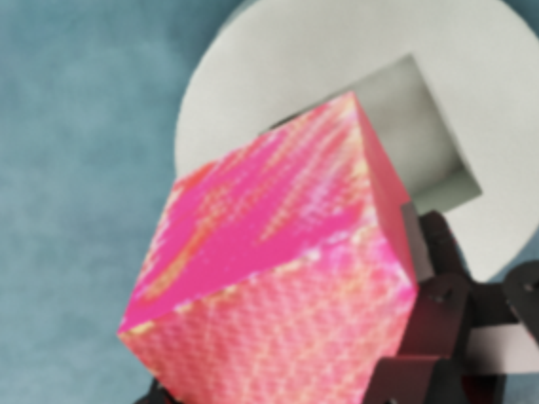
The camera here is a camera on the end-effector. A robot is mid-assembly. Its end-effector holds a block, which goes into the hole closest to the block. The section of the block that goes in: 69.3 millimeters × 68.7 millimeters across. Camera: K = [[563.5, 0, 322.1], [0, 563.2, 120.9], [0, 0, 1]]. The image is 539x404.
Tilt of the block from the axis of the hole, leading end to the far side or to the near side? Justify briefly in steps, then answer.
Leading end at (309, 211)
50 mm back along its center line: (312, 317)
If it were straight, that would be at (315, 305)
The difference has a component of 11.5 px to the far side
At about 3.0 px/mm, that's 11.5 / 3.0 = 3.8 mm
Its back end leans asin(3.8 / 50) = 4° that way, so its leading end points to the near side
Answer: near side
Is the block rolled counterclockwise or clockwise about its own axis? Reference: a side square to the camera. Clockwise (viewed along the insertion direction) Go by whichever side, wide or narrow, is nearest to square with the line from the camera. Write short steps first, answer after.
Across its leading end, its midline runs from (227, 249) to (397, 170)
Square to the camera, that would run from (212, 214) to (405, 208)
So it's rolled about 27° counterclockwise
Answer: counterclockwise
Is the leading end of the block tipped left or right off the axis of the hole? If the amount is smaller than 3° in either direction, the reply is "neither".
neither
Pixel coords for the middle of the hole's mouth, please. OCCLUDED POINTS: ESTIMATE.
(373, 164)
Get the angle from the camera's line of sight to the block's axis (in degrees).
35
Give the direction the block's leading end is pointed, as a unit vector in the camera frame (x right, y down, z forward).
[-0.03, -0.43, 0.90]
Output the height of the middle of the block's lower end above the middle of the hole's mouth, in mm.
34.2
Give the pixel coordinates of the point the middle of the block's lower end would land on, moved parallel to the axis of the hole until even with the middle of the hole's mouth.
(306, 169)
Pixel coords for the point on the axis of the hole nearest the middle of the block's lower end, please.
(387, 205)
